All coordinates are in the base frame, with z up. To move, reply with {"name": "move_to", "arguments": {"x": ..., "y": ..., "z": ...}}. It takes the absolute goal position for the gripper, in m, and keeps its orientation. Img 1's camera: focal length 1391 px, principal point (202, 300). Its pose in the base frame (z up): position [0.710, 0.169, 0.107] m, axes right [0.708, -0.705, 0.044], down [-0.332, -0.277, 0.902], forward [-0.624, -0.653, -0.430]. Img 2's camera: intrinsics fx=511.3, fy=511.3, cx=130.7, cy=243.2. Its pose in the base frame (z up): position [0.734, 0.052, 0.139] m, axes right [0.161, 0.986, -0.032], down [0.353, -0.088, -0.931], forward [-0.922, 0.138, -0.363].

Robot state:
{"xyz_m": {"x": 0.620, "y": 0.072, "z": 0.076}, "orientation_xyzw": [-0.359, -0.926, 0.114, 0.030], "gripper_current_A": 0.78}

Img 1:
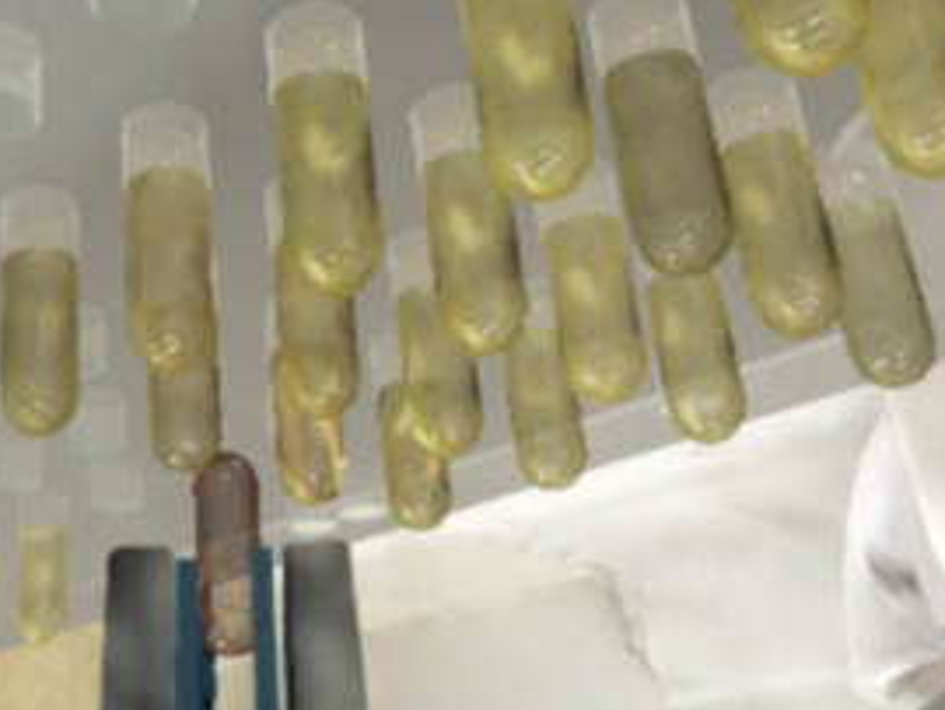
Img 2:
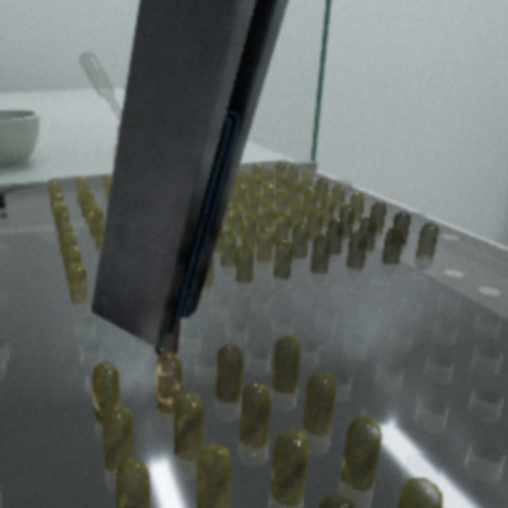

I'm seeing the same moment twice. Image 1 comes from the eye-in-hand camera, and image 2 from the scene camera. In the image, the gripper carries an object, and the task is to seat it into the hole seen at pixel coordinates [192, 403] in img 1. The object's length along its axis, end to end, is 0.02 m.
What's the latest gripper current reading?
0.78 A
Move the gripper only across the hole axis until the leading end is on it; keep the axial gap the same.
{"name": "move_to", "arguments": {"x": 0.614, "y": 0.070, "z": 0.076}}
